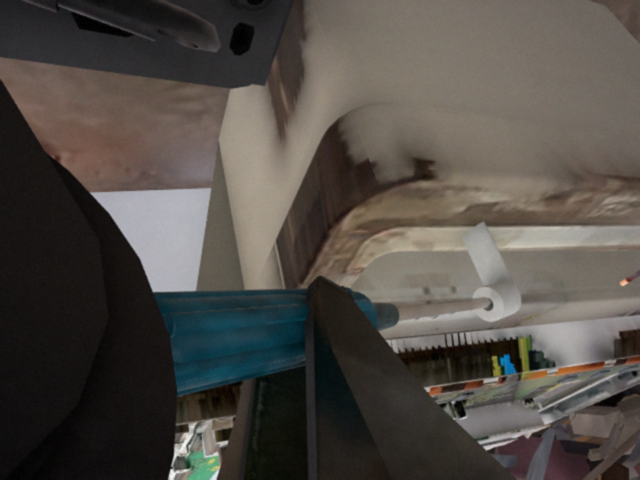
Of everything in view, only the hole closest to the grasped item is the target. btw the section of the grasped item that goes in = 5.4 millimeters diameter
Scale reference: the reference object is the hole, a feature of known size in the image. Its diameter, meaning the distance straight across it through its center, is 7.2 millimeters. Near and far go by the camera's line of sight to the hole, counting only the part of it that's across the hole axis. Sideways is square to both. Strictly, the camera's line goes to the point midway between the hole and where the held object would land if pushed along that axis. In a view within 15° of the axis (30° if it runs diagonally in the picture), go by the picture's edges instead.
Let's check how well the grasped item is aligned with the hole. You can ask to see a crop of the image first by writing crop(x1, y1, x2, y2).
crop(430, 250, 530, 350)
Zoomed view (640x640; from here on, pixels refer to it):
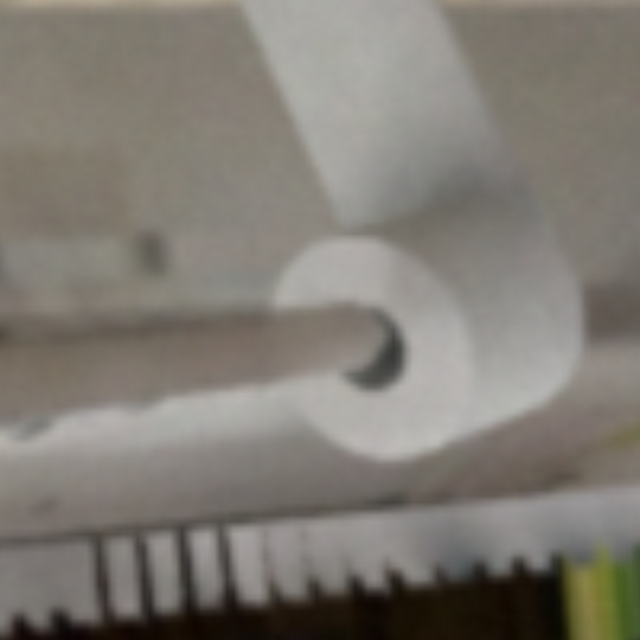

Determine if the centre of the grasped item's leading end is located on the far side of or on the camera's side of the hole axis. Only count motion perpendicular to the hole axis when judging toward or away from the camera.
Camera's side

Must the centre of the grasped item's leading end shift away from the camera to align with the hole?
Yes

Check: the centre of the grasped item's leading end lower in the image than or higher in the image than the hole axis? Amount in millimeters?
1 mm higher

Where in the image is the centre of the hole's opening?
[366, 347]

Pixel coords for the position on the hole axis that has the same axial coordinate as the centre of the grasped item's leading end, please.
[344, 355]

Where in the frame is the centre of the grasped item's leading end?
[378, 331]

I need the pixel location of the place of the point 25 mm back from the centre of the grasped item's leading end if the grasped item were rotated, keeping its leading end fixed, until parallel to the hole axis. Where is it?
[187, 400]

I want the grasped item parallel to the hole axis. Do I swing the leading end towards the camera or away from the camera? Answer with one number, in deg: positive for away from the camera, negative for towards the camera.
-15

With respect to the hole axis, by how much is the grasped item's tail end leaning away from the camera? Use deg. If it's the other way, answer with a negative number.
-15

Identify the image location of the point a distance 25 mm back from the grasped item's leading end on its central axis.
[249, 348]

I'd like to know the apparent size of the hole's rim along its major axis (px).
91

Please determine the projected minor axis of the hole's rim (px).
73

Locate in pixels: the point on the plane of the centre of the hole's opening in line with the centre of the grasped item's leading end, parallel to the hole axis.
[400, 323]

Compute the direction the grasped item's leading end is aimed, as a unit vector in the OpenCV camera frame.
[0.64, 0.05, 0.77]

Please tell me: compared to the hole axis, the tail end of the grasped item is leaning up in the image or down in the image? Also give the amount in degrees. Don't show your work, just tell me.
5° up

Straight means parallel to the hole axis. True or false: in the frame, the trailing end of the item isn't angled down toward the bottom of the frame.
True

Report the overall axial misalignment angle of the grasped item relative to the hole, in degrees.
16
